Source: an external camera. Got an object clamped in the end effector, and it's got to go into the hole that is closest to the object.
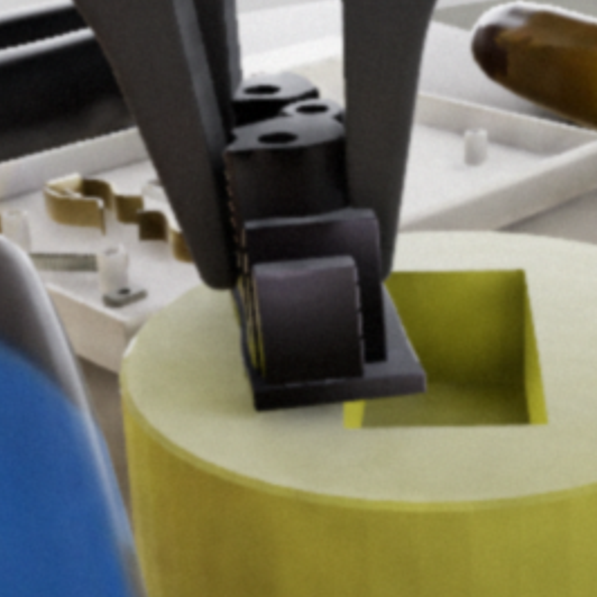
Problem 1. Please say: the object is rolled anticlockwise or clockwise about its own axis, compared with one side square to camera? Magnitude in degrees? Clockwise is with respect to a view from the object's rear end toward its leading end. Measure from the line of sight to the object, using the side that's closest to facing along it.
Anticlockwise, 6 degrees

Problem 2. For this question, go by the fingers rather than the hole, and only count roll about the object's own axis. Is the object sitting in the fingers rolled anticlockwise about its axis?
Yes

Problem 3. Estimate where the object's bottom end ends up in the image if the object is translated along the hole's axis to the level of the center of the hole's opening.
(316, 335)

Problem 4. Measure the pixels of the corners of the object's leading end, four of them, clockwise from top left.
(224, 270), (367, 256), (427, 394), (250, 414)

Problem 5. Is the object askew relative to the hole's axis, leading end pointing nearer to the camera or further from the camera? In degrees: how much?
Further, 1 degree

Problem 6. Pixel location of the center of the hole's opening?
(443, 339)

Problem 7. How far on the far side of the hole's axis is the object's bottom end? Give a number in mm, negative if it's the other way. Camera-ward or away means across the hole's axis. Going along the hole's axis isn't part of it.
3

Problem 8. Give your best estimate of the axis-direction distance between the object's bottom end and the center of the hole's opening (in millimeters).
1 mm

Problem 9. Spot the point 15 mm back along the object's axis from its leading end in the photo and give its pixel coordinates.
(310, 207)

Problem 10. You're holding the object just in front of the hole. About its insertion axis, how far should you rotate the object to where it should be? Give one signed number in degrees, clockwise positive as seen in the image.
+12°

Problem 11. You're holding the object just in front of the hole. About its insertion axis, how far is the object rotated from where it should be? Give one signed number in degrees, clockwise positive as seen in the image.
-12°

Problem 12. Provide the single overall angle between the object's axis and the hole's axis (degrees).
1 degree
